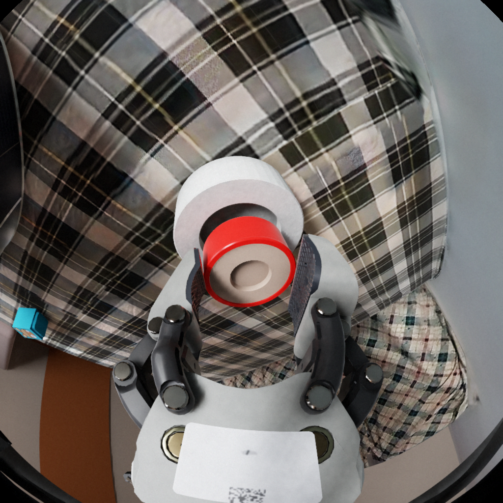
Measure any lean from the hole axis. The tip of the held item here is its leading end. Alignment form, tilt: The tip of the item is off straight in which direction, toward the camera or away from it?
The tip is off straight by 7° away from the camera.
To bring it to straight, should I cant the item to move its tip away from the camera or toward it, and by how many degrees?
Tip toward the camera, 7°
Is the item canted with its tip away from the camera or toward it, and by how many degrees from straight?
Tip away from the camera, 7°
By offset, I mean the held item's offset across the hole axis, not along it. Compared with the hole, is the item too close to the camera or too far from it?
Too far
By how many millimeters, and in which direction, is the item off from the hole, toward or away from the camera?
5.9 mm away from the camera
